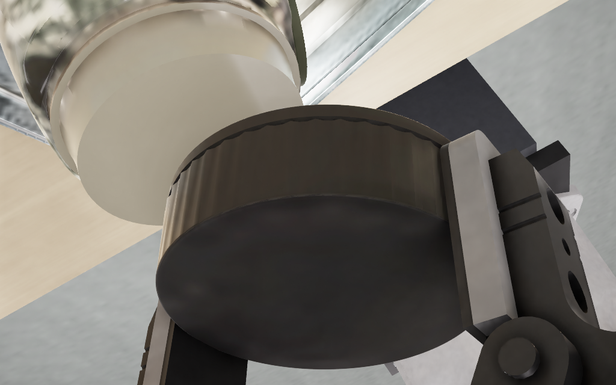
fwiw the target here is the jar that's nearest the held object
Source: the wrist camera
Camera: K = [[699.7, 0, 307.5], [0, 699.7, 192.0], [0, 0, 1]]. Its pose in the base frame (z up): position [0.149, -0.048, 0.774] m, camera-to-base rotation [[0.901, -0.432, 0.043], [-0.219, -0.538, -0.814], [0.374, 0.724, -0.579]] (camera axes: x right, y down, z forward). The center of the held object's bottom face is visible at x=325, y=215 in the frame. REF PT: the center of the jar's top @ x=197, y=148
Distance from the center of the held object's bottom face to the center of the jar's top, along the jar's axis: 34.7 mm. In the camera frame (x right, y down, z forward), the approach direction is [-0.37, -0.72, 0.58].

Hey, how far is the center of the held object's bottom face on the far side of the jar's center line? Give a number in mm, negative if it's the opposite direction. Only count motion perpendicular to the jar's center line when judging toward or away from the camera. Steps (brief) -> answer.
Leading end at x=325, y=215, jar at x=197, y=148
Gap along the axis ≈ 34.7 mm
Pushed straight on, it lands at x=267, y=104
Its miss has a component of 11.2 px towards the camera
Scale that way ≈ 2.93 px/mm
Offset = 11.2 / 2.93 = 3.8 mm
=> -3.8
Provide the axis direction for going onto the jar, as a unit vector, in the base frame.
[0.00, 0.00, -1.00]
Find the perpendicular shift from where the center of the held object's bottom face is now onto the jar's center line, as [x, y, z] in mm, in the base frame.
[-19.2, -3.5, 0.0]
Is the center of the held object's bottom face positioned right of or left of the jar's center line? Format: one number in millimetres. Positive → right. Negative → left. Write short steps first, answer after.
Leading end at x=325, y=215, jar at x=197, y=148
Gap along the axis ≈ 34.7 mm
Pushed straight on, it lands at x=267, y=104
Its miss has a component of 81.5 px right
Scale that way ≈ 4.27 px/mm
Offset = 81.5 / 4.27 = 19.1 mm
=> 19.1
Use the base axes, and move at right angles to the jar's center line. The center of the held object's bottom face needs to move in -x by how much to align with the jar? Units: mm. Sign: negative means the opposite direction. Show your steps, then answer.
Move right ≈ -19.1 mm, along [1.00, -0.02, 0.00]
Move away from the camera ≈ 3.8 mm, along [-0.02, -1.00, 0.00]
x: -19.1 × 1.0 + 3.8 × -0.02 = -19.2 mm
=> 19.2
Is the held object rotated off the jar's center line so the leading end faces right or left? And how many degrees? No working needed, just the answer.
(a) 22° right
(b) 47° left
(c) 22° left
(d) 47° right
a
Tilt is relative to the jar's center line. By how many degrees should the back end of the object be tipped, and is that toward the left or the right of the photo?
22°, toward the right.
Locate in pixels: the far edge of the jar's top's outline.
x=231, y=210
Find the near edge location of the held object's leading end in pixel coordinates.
x=290, y=105
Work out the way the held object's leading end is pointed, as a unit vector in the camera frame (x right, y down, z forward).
[0.01, -0.78, 0.62]
